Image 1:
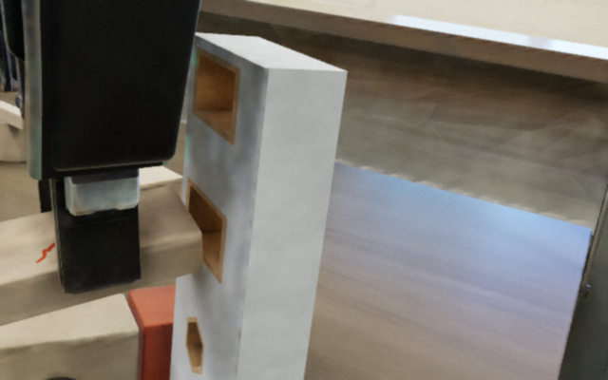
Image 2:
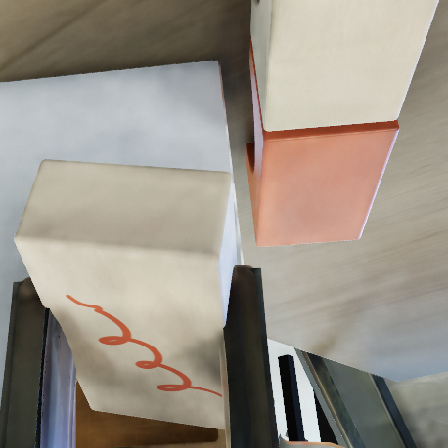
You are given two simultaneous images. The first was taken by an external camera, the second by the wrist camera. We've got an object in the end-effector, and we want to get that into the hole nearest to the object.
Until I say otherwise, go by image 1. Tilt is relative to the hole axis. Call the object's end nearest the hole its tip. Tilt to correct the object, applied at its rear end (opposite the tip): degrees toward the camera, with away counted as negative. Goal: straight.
4°
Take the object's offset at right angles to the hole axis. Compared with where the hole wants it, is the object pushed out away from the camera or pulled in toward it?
Pushed out
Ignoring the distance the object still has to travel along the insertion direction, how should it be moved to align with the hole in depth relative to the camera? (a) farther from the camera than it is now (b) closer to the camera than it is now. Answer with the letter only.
b
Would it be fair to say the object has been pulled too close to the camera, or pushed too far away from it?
pushed
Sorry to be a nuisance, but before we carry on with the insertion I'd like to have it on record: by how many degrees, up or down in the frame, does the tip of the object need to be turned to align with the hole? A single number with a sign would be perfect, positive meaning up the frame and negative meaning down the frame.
-10°
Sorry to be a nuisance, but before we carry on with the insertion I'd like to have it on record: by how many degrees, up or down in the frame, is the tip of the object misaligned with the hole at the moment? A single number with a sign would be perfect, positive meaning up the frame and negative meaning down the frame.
+10°
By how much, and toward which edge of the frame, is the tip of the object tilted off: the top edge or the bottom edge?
10° toward the top edge
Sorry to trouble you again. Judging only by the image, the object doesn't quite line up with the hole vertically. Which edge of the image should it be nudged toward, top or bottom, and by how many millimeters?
Bottom, 0.8 mm
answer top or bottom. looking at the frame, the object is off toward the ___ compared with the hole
top
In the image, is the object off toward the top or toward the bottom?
Top
